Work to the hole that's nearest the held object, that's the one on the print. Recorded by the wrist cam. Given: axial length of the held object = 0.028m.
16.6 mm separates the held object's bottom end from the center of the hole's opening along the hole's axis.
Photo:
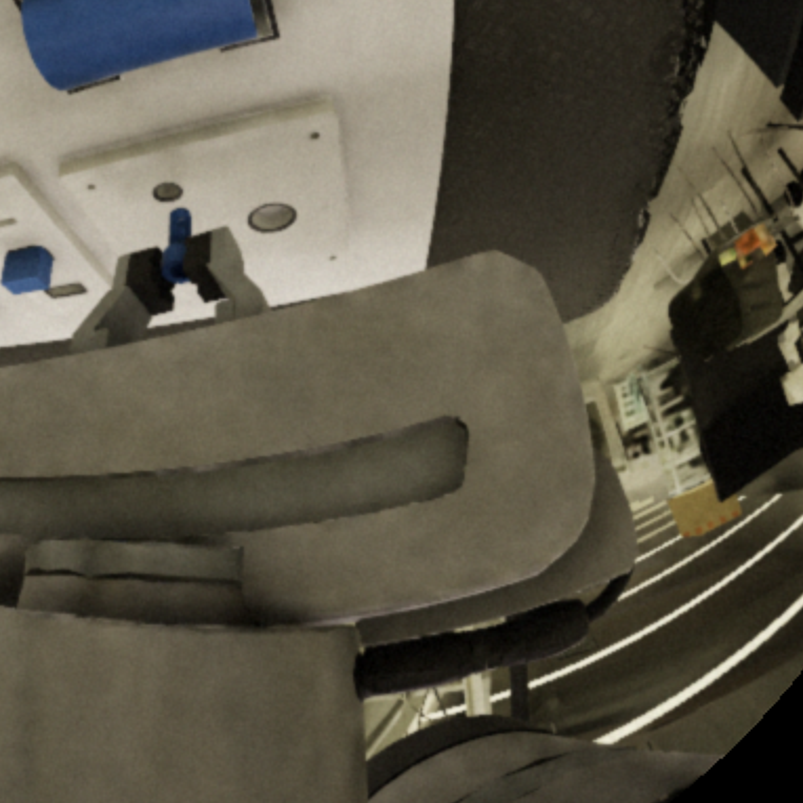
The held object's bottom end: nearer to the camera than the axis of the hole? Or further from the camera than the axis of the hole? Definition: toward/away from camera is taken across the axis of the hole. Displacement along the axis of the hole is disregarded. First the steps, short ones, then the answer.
Leading end at (180, 215), hole at (167, 192)
Gap along the axis ≈ 16.6 mm
Pushed straight in, it lands at (179, 182)
Its miss has a component of 10.3 px nearer to the camera
Scale that way ≈ 1.62 px/mm
Offset = 10.3 / 1.62 = 6.4 mm
Final answer: nearer

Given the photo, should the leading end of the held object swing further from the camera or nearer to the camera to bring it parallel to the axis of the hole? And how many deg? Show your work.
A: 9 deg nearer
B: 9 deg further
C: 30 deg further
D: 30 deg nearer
Leading end at (180, 215)
20 mm back along its center line: (180, 254)
If it were straight, that would be at (181, 260)
The difference has a component of 5.1 px nearer to the camera
At about 1.53 px/mm, that's 5.1 / 1.53 = 3.3 mm
Its tail end leans asin(3.3 / 20) = 9° that way, so its leading end points further from the camera
Final answer: A

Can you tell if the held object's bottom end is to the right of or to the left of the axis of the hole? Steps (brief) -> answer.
Leading end at (180, 215), hole at (167, 192)
Gap along the axis ≈ 16.6 mm
Pushed straight in, it lands at (179, 182)
Its miss has a component of 12.0 px to the right
Scale that way ≈ 2.49 px/mm
Offset = 12.0 / 2.49 = 4.8 mm
Final answer: right

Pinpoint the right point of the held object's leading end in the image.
(191, 215)

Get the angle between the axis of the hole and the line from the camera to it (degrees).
50

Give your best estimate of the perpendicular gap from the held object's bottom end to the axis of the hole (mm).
8.0
